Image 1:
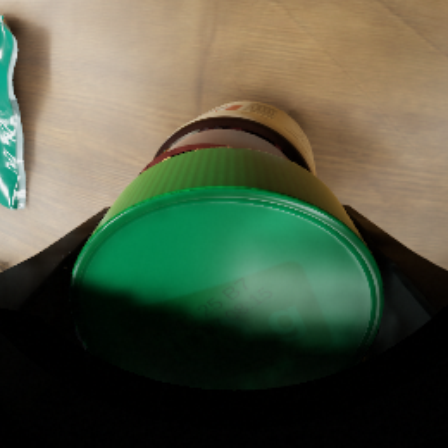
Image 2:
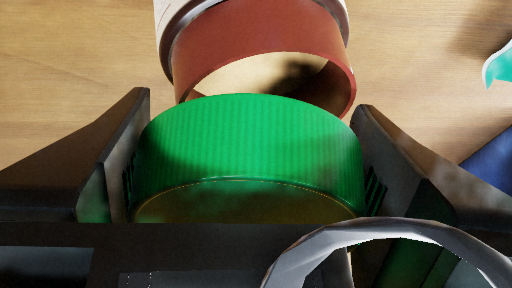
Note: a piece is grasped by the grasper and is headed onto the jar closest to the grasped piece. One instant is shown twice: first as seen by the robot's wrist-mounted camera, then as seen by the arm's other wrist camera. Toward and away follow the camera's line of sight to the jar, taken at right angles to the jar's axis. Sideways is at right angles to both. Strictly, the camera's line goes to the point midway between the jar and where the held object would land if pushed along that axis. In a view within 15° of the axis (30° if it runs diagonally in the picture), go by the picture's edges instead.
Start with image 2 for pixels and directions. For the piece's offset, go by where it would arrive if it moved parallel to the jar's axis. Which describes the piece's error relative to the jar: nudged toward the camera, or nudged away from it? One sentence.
It's nudged toward the camera.

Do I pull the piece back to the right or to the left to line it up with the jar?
right

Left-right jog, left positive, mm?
-9 mm

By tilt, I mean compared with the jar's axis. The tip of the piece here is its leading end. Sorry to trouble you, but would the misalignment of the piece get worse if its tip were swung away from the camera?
Yes

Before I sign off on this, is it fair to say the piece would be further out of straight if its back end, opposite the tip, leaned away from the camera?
No

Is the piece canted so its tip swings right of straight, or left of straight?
Right

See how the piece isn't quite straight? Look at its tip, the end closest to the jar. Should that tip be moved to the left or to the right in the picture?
Left
